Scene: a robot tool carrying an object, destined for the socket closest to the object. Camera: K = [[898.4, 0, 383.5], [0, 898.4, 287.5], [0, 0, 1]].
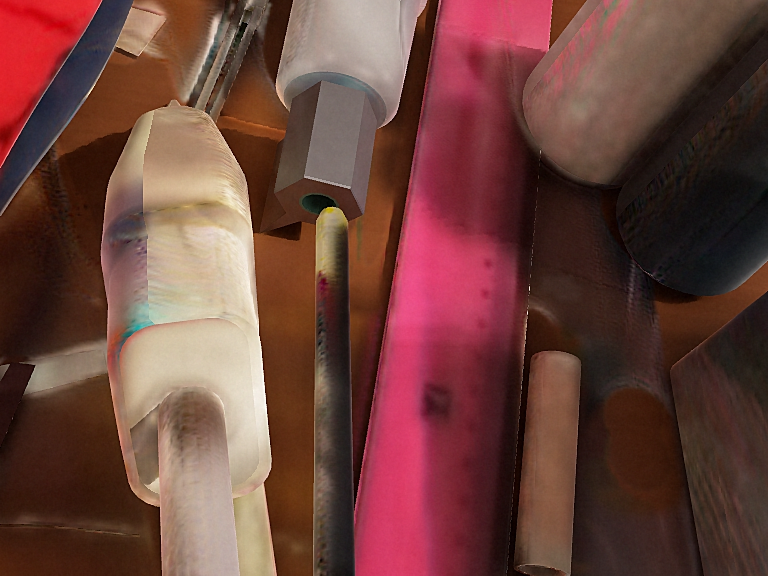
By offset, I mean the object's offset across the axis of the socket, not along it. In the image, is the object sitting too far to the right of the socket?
Yes
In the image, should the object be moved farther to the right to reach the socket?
No
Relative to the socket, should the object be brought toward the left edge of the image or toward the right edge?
It should be brought toward the left edge.
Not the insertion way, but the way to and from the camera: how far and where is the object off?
9 mm too close to the camera
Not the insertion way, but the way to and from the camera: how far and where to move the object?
9 mm farther from the camera
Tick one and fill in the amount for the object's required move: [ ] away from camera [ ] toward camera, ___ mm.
Away from camera, 9 mm
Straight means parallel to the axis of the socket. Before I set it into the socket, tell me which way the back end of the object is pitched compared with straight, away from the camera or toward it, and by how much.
Toward the camera by 10°
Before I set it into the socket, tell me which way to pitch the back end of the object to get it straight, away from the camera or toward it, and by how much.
Away from the camera by 10°
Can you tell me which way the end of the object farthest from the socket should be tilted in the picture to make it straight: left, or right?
Left
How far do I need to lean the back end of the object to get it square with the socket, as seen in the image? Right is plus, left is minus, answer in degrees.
-7°
